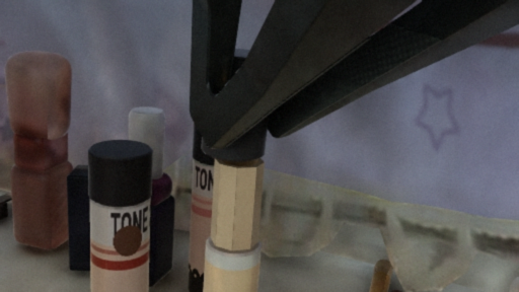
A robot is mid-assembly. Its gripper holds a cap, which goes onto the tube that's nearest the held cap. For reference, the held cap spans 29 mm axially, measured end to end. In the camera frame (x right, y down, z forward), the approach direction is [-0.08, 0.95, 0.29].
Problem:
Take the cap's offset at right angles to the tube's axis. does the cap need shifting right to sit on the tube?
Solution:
yes
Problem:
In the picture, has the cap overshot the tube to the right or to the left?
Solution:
It has overshot to the left.
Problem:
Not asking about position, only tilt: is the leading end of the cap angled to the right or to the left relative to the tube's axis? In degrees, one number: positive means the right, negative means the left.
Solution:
-1
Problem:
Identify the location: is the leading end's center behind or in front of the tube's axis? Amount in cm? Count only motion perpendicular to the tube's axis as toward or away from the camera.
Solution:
0.3 cm behind
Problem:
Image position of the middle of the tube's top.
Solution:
(239, 159)
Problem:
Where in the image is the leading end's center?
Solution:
(232, 152)
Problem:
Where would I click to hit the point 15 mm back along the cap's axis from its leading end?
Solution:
(237, 102)
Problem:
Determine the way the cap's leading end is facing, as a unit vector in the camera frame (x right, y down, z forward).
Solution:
[-0.09, 0.95, 0.29]
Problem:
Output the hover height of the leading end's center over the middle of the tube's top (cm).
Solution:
0.1
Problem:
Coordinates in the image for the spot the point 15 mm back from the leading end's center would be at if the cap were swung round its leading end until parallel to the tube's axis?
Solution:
(236, 102)
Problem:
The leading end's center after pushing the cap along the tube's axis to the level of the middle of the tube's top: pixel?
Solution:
(232, 156)
